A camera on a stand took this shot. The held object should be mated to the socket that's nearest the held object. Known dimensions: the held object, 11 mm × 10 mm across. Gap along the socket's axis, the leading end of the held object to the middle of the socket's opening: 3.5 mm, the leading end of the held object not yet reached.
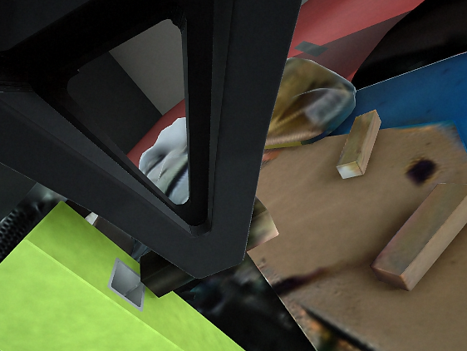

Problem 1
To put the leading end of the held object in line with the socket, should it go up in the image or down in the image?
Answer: Up
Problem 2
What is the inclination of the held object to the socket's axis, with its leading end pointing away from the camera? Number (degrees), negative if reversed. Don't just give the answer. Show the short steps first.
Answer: If it were straight, the held object would be seen about 61° from end-on
It's seen about 68° from end-on
Its rear end leans 68 - 61 = 7° away from the camera, so its leading end points toward the camera
So: -7
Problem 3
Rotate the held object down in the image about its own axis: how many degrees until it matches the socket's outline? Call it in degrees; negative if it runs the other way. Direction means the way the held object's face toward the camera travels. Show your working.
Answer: Across its leading end, its midline runs from (139, 268) to (157, 286)
Matched to the socket, that would run from (139, 266) to (157, 287)
So it's rolled about 9° down in the image
So: -9
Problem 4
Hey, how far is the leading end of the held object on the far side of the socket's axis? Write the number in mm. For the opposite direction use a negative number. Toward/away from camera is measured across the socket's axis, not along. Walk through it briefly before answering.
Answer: Leading end at (148, 277), socket at (128, 283)
Gap along the axis ≈ 3.5 mm
Pushed straight in, it lands at (140, 283)
Its miss has a component of 9.4 px away from the camera
Scale that way ≈ 1.74 px/mm
Offset = 9.4 / 1.74 = 5.4 mm
So: 5.4
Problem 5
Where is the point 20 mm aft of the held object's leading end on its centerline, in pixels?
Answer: (203, 247)
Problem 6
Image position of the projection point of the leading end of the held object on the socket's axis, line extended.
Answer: (136, 277)
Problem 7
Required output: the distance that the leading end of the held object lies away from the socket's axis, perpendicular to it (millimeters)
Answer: 5.9
